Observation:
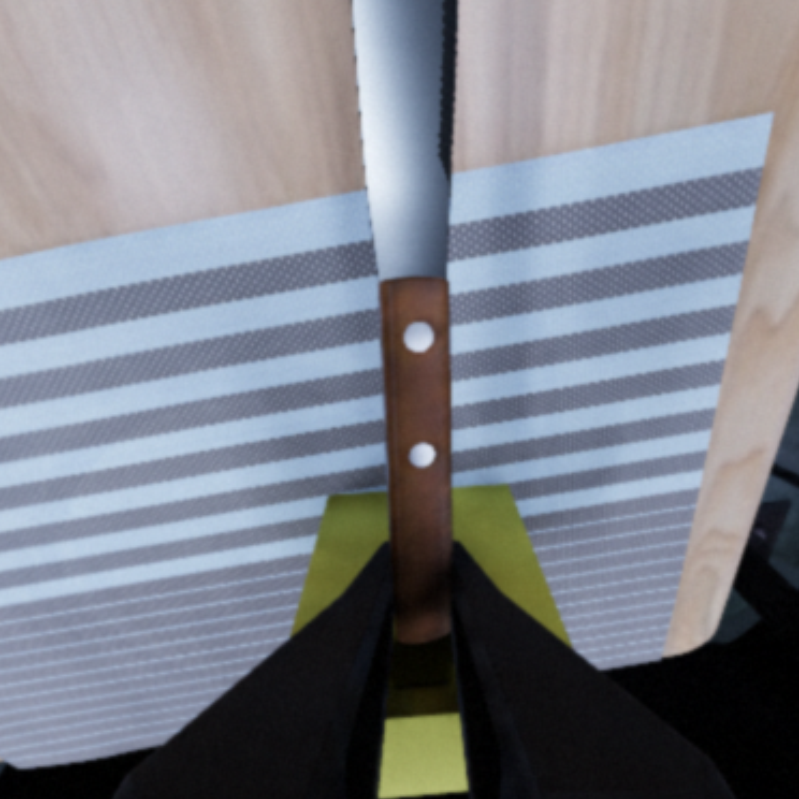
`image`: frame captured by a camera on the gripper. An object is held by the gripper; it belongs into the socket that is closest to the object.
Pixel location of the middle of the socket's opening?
[419, 655]

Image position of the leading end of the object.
[422, 628]

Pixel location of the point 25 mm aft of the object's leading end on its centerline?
[420, 564]

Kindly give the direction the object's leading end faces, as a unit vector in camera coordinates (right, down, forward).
[0.02, 0.92, 0.39]

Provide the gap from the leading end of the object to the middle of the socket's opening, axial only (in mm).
2.5

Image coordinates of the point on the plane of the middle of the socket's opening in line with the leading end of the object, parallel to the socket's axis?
[422, 633]

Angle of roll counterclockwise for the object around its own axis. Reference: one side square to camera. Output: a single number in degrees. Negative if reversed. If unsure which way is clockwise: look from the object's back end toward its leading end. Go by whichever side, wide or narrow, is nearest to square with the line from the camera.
10

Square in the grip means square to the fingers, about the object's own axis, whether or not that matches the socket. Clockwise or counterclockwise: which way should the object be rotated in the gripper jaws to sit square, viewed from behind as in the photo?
Clockwise

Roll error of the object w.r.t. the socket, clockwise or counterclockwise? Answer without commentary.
counterclockwise

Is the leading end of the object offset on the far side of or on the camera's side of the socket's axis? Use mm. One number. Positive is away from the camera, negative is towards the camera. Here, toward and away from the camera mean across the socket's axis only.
6.3

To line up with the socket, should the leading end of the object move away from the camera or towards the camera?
towards

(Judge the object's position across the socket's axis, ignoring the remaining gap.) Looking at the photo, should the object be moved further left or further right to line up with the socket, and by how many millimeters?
Further left, 1.4 mm

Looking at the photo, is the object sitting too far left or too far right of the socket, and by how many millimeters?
Too far right, 1.4 mm

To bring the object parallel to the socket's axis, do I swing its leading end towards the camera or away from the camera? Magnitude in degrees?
5° away

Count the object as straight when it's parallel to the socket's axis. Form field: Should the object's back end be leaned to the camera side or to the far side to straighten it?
The back end should be leaned 5° to the camera side.
